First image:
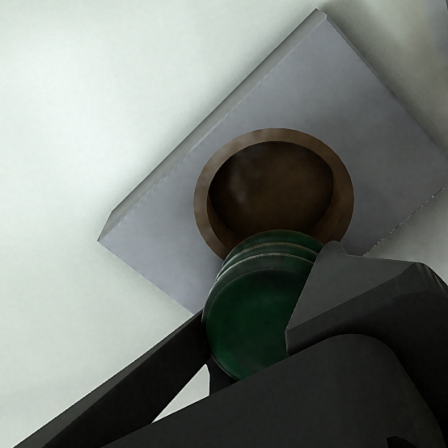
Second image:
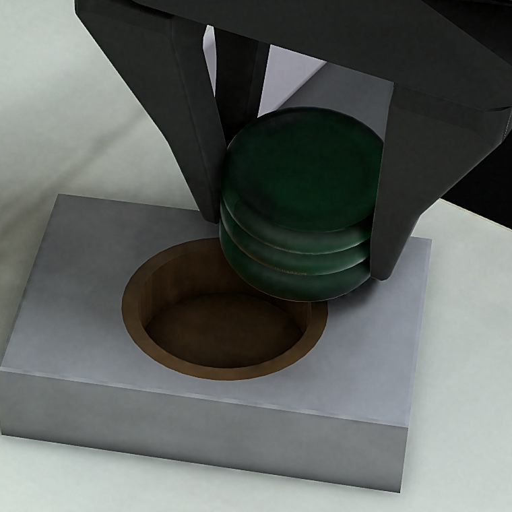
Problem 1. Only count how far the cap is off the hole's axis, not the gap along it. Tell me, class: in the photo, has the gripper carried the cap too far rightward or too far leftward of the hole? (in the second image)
It has carried it too far rightward.

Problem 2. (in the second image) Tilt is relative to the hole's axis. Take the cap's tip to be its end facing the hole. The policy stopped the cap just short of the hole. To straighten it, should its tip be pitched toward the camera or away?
Its tip should be pitched toward the camera.

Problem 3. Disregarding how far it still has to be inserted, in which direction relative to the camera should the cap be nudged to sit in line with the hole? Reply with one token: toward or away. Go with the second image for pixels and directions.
toward

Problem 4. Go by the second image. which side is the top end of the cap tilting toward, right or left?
right

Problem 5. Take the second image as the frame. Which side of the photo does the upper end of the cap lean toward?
The right.
